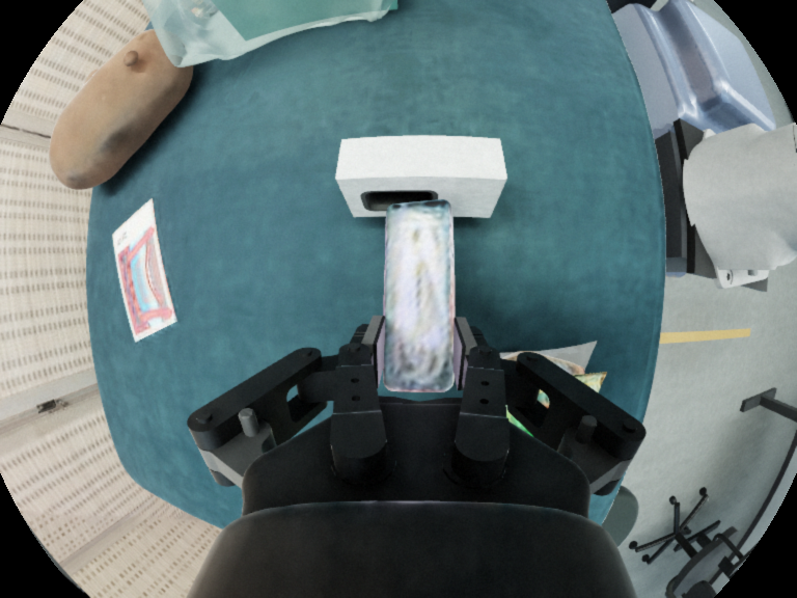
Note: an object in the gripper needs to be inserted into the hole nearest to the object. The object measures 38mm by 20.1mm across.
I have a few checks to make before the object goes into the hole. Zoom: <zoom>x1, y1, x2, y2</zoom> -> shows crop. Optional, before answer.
<zoom>250, 120, 580, 450</zoom>
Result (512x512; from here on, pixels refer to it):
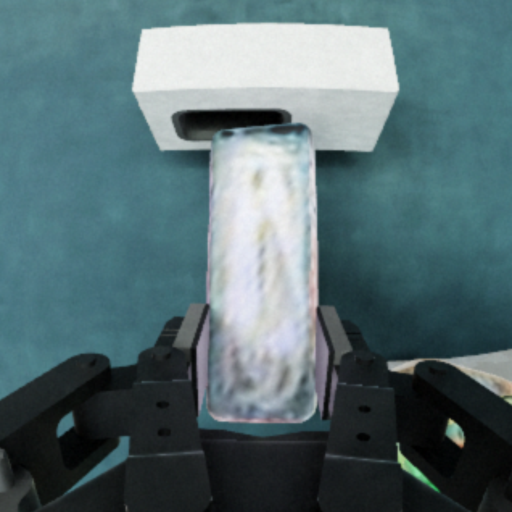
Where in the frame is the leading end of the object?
x=262, y=134
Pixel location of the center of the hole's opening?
x=232, y=125
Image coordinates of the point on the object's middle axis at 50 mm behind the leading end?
x=263, y=261
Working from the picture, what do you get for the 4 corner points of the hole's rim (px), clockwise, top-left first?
x=175, y=112, x=284, y=110, x=283, y=139, x=185, y=140
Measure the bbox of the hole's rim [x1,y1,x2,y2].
[175, 110, 284, 140]
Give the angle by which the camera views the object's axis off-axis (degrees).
60°
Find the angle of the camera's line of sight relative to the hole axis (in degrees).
60°
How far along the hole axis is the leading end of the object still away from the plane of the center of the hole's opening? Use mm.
1.3 mm
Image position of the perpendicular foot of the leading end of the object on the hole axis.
x=231, y=128
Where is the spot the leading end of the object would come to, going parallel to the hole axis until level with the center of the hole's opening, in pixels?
x=262, y=131
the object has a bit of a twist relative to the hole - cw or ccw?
ccw
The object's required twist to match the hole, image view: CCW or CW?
CW
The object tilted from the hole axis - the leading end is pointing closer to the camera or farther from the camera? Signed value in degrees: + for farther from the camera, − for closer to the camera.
1
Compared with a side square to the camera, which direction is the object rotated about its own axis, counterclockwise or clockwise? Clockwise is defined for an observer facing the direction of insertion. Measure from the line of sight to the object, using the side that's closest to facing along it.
Counterclockwise
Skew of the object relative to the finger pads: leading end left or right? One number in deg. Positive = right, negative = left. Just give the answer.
-1
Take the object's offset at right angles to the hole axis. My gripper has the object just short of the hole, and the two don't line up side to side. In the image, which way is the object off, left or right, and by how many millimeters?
Right, 11.7 mm
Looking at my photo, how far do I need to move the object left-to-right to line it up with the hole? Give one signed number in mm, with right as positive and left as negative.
-11.7 mm
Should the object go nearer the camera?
Yes
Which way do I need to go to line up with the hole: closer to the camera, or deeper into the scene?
Closer to the camera.
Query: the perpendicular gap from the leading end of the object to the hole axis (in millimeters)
12.4 mm
